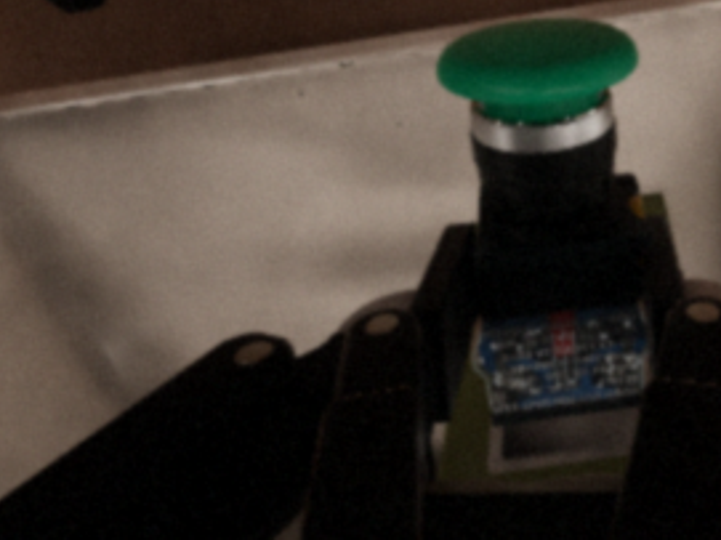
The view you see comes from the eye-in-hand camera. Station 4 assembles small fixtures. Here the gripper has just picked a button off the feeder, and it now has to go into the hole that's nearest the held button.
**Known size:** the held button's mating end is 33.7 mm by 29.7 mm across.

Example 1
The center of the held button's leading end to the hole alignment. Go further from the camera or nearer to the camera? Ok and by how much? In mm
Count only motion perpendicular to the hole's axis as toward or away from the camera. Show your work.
Leading end at (563, 366), hole at (573, 390)
Gap along the axis ≈ 19.0 mm
Pushed straight in, it lands at (576, 420)
Its miss has a component of 30.2 px nearer to the camera
Scale that way ≈ 3.66 px/mm
Offset = 30.2 / 3.66 = 8.3 mm
Answer: 8.3 mm further
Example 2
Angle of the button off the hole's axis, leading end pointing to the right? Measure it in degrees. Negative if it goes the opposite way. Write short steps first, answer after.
Leading end at (563, 366)
50 mm back along its center line: (546, 168)
If it were straight, that would be at (521, 193)
The difference has a component of 31.0 px to the right
At about 4.95 px/mm, that's 31.0 / 4.95 = 6.3 mm
Its back end leans asin(6.3 / 50) = 7° that way, so its leading end points to the left
Answer: -7
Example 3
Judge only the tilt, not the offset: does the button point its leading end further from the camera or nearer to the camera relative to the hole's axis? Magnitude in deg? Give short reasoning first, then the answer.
If it were straight, the button would be seen about 40° from end-on
It's seen about 49° from end-on
Its back end leans 49 - 40 = 9° further from the camera, so its leading end points nearer to the camera
Answer: 9° nearer
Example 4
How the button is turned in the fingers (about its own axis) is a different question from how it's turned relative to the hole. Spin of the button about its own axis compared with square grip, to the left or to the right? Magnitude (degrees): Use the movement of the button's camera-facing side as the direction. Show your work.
Across its leading end, its midline runs from (493, 375) to (632, 357)
Square in the fingers, that would run from (493, 369) to (633, 363)
So it's rolled about 7° to the right
Answer: 7° right
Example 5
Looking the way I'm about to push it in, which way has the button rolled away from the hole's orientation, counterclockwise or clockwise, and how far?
Counterclockwise, 5°.
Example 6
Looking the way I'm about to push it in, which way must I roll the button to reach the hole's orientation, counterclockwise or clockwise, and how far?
Clockwise, 5°.
